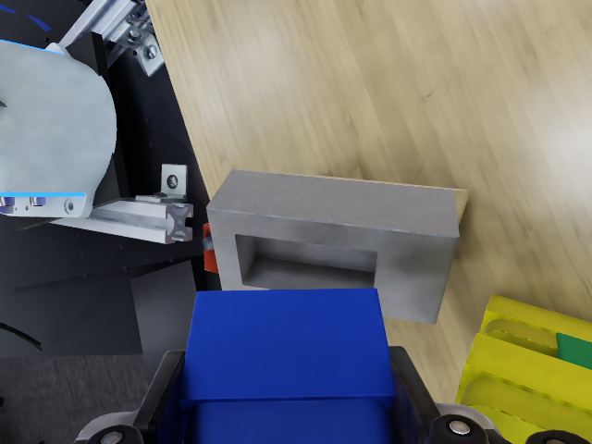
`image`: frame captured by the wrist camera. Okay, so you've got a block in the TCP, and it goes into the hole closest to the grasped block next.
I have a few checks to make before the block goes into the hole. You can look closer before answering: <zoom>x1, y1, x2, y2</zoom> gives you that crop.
<zoom>130, 84, 490, 444</zoom>
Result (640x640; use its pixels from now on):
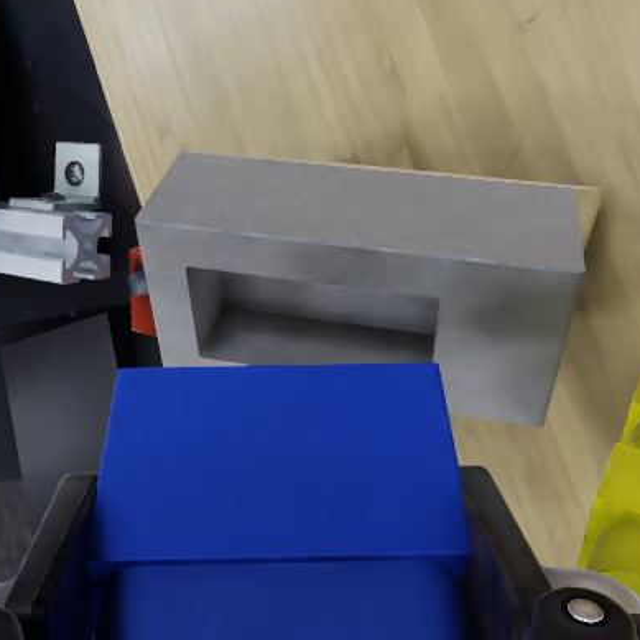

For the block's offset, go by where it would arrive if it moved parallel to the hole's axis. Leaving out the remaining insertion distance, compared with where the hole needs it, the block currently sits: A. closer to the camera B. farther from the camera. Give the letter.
A

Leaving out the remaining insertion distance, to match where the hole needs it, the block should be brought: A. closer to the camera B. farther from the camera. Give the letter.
B

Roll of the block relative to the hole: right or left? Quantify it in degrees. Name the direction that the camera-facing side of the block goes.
2° right

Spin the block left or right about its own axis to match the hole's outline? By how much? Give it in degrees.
2° left

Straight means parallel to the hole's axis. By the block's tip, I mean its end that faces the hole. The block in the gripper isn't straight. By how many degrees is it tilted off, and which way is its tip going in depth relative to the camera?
3°, tip toward the camera

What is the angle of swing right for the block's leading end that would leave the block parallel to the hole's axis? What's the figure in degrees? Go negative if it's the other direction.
15

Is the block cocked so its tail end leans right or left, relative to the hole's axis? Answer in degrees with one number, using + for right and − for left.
15

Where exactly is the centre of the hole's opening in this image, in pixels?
[309, 330]

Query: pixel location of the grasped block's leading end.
[279, 409]

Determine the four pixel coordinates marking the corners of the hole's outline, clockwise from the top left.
[185, 266], [440, 298], [429, 391], [199, 357]

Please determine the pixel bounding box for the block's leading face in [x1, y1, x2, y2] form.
[116, 361, 439, 451]

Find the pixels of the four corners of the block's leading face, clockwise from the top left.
[116, 367], [439, 361], [421, 446], [140, 451]

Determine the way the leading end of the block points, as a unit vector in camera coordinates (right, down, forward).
[-0.02, -0.69, 0.72]

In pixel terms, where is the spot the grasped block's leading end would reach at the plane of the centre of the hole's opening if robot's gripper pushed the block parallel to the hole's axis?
[318, 285]
